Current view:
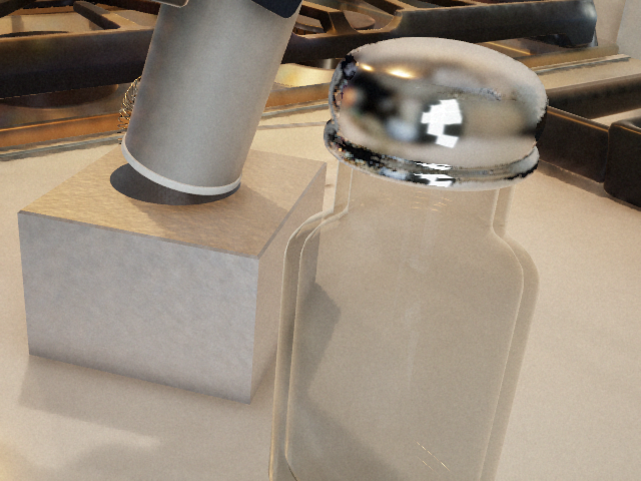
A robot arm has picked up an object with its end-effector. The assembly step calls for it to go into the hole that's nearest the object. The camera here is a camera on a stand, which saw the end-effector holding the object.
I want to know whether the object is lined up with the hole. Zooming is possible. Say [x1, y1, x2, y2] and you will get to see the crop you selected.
[0, 0, 340, 340]
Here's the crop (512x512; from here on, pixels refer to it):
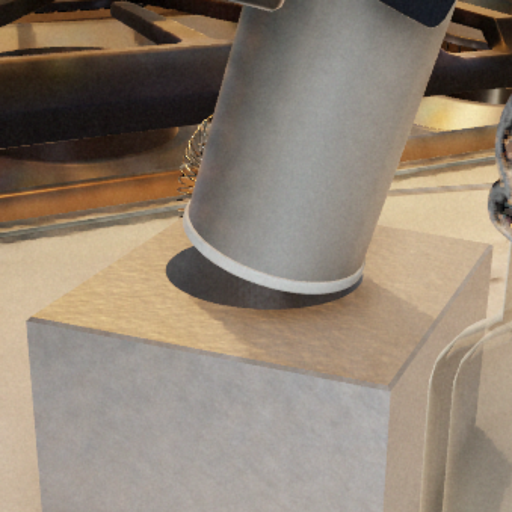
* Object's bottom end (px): (274, 243)
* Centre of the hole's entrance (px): (265, 270)
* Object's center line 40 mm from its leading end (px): (339, 36)
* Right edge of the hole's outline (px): (363, 273)
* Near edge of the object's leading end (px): (270, 289)
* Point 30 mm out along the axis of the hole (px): (267, 109)
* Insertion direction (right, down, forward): [-0.09, 0.90, 0.43]
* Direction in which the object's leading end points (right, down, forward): [-0.35, 0.80, 0.49]
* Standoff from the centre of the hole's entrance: 6.3 mm
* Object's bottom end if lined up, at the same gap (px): (266, 238)
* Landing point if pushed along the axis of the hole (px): (273, 276)

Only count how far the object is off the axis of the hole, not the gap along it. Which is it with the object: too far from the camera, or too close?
Too close to the camera, 2.6 mm.

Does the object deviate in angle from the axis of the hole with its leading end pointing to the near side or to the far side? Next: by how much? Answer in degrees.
Far side, 8 degrees

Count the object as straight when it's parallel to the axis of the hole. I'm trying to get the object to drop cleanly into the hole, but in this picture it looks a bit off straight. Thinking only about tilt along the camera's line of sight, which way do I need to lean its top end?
Away from the camera

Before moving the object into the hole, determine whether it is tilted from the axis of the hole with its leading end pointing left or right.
Left

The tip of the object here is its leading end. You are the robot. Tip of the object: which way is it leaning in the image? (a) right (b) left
b
